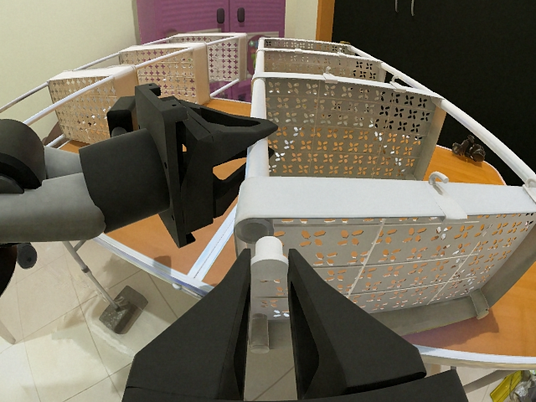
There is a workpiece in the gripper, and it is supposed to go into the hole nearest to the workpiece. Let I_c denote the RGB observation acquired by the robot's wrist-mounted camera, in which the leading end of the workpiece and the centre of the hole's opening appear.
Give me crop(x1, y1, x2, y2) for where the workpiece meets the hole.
crop(220, 200, 330, 310)
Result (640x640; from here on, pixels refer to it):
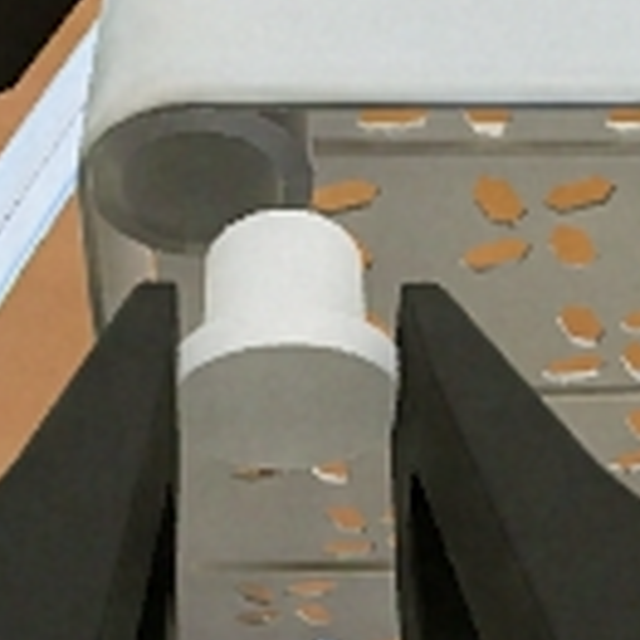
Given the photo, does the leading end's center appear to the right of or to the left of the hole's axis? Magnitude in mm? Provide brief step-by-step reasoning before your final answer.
Leading end at x=283, y=255, hole at x=200, y=188
Gap along the axis ≈ 2.6 mm
Pushed straight in, it lands at x=282, y=231
Its miss has a component of 82.7 px to the right
Scale that way ≈ 11.88 px/mm
Offset = 82.7 / 11.88 = 7.0 mm
Answer: Right, 7.0 mm
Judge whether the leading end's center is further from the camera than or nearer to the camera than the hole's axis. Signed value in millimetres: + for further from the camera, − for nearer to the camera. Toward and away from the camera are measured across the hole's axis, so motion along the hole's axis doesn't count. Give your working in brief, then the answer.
Leading end at x=283, y=255, hole at x=200, y=188
Gap along the axis ≈ 2.6 mm
Pushed straight in, it lands at x=282, y=231
Its miss has a component of 43.3 px further from the camera
Scale that way ≈ 7.82 px/mm
Offset = 43.3 / 7.82 = 5.5 mm
Answer: 5.5
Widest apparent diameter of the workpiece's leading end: 154 px
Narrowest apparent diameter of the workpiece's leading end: 96 px
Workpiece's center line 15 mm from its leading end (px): x=286, y=403
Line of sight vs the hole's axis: 48 degrees
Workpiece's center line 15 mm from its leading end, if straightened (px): x=287, y=401
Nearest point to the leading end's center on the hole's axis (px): x=199, y=212
